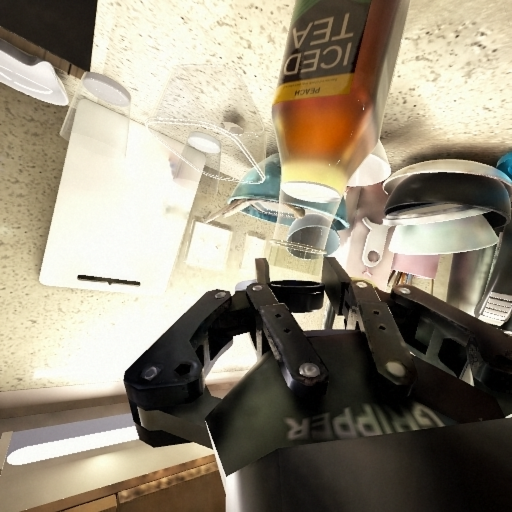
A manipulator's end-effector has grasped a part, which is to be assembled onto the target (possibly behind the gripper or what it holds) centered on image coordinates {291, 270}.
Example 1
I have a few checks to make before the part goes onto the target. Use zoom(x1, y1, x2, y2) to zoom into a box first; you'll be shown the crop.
zoom(240, 240, 360, 360)
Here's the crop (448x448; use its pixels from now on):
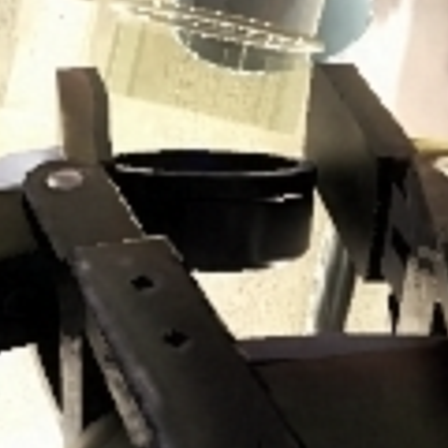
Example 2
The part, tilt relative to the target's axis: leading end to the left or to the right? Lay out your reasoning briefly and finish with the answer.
Leading end at (202, 160)
10 mm back along its center line: (201, 216)
If it were straight, that would be at (189, 215)
The difference has a component of 12.1 px to the right
At about 5.72 px/mm, that's 12.1 / 5.72 = 2.1 mm
Its back end leans asin(2.1 / 10) = 12° that way, so its leading end points to the left
So: left
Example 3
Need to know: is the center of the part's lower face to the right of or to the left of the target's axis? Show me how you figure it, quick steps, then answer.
Leading end at (202, 160), target at (193, 112)
Gap along the axis ≈ 8.1 mm
Pushed straight on, it lands at (212, 116)
Its miss has a component of 19.2 px to the right
Scale that way ≈ 5.73 px/mm
Offset = 19.2 / 5.73 = 3.4 mm
So: right
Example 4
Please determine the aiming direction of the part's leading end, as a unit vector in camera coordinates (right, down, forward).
[0.01, -1.00, -0.01]
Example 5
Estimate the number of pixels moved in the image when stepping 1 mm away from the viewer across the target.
0.1
